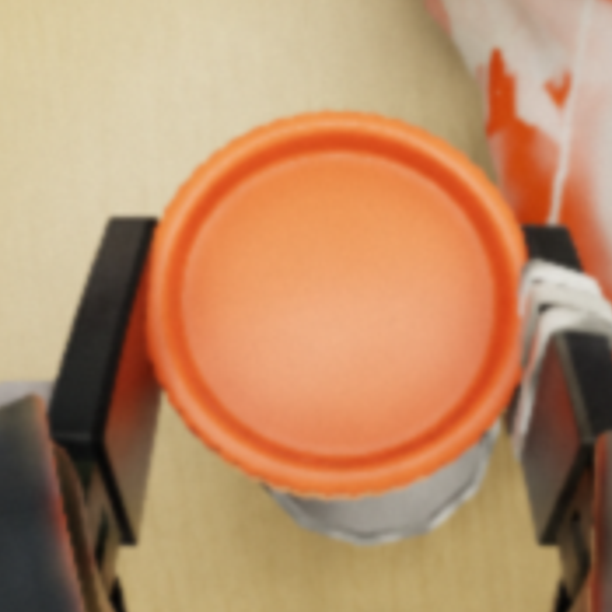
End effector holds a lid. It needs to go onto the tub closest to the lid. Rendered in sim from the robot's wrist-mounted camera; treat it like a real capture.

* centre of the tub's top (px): (371, 421)
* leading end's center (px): (338, 308)
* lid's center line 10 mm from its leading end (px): (340, 289)
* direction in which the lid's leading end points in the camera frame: [-0.05, 0.25, 0.97]
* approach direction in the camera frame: [-0.02, 0.01, 1.00]
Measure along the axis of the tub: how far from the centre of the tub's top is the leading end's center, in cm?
Hard to tell when looking along the axis: probably 2.40 to 4.00 cm. A side view would settle it.
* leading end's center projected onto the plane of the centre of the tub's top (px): (340, 307)
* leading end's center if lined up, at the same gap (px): (377, 454)
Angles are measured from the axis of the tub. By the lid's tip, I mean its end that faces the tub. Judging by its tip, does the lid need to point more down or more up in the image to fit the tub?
up
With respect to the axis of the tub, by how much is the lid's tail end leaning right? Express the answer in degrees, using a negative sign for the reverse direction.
2
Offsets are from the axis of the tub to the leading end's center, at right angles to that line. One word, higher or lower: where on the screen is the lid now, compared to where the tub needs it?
higher
